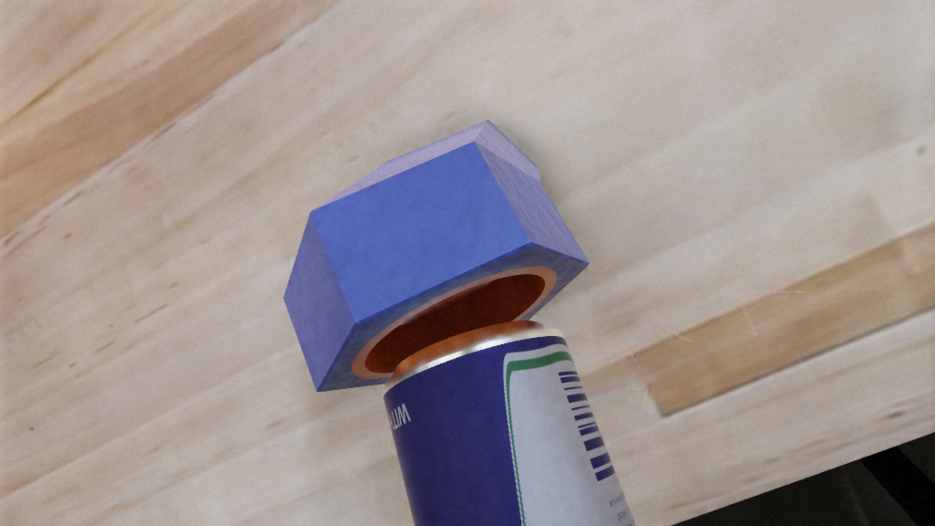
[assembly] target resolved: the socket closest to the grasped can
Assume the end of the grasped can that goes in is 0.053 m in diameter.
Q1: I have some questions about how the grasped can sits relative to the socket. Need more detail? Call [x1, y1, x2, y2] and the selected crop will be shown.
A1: [290, 76, 740, 526]
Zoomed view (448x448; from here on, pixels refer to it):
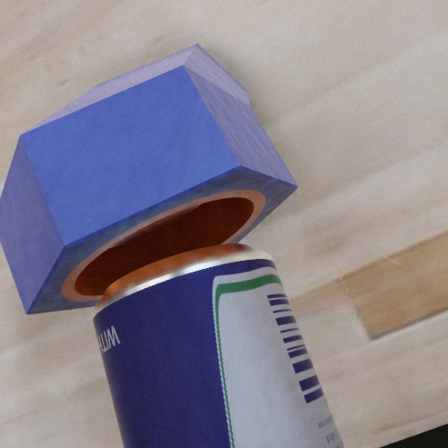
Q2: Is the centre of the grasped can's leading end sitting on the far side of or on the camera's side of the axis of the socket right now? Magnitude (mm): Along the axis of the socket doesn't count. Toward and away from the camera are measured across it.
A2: 3.6 mm to the far side
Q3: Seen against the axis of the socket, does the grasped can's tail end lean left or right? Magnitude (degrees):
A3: 8° left
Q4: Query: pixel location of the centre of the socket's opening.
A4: [167, 250]
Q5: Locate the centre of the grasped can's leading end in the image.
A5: [178, 272]
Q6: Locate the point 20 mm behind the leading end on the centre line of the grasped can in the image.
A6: [199, 341]
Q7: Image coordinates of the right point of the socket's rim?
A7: [254, 207]
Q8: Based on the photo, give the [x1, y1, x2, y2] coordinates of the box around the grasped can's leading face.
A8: [100, 241, 253, 299]
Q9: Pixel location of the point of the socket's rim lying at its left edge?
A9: [78, 293]
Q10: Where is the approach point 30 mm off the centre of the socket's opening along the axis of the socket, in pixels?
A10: [214, 349]
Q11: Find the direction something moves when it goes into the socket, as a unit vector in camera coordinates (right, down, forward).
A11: [-0.42, -0.83, 0.35]
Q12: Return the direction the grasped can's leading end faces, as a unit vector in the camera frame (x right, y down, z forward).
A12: [-0.29, -0.89, 0.36]
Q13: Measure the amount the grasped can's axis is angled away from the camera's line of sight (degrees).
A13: 78
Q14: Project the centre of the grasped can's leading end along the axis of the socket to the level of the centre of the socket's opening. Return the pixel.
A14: [168, 252]
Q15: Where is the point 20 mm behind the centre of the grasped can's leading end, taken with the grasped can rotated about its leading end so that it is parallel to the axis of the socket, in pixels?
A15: [209, 337]
